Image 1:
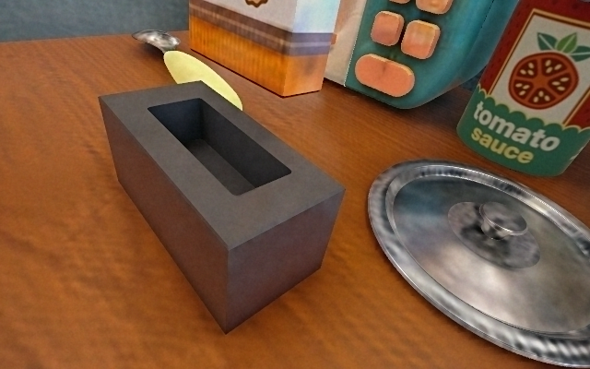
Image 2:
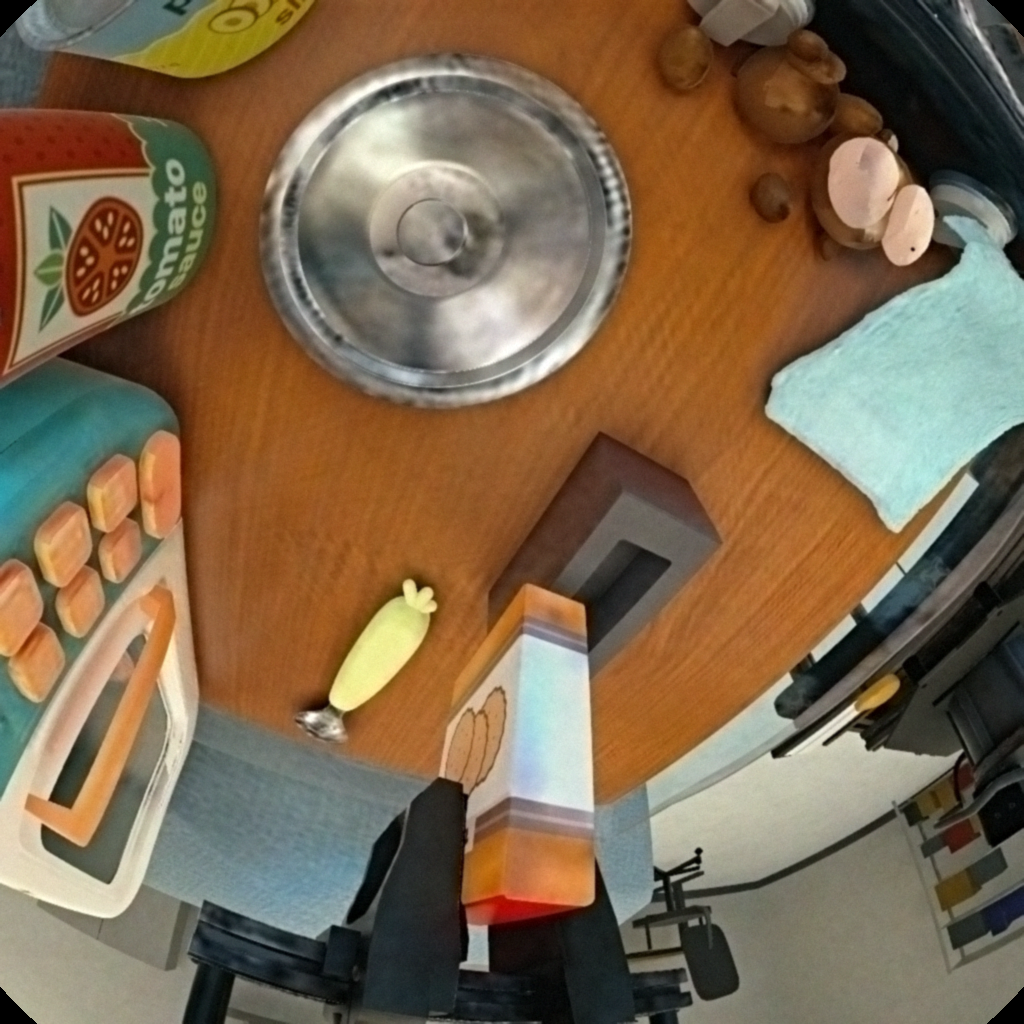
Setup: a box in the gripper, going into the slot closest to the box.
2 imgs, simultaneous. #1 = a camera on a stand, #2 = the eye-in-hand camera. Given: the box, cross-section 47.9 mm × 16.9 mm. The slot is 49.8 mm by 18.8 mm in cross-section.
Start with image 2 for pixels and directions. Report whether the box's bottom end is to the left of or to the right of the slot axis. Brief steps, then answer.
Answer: Leading end at [514, 645], slot at [597, 609]
Gap along the axis ≈ 12.5 mm
Pushed straight in, it lands at [513, 613]
Its miss has a component of 83.5 px to the left
Scale that way ≈ 3.42 px/mm
Offset = 83.5 / 3.42 = 24.4 mm
Answer: Left
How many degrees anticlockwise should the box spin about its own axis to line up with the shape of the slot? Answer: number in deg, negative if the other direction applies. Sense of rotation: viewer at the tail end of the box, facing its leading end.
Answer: -3
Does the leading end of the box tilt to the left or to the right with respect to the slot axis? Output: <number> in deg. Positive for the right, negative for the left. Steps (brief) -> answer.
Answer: Leading end at [514, 645]
50 mm back along its center line: [499, 819]
If it were straight, that would be at [517, 819]
The difference has a component of 17.9 px to the left
At about 4.72 px/mm, that's 17.9 / 4.72 = 3.8 mm
Its tail end leans asin(3.8 / 50) = 4° that way, so its leading end points to the right
Answer: 4
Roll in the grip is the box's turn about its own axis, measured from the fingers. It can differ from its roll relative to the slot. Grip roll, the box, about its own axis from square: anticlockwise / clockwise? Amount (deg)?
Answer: Anticlockwise, 3°
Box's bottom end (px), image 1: [250, 70]
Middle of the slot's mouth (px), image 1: [214, 137]
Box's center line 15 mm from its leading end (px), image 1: [255, 20]
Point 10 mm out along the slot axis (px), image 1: [213, 105]
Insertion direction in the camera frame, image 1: [-0.15, 0.77, 0.62]
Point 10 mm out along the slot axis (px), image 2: [601, 634]
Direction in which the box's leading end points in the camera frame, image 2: [0.07, -0.56, 0.82]
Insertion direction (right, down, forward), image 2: [-0.01, -0.56, 0.83]
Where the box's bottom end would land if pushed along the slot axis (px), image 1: [248, 105]
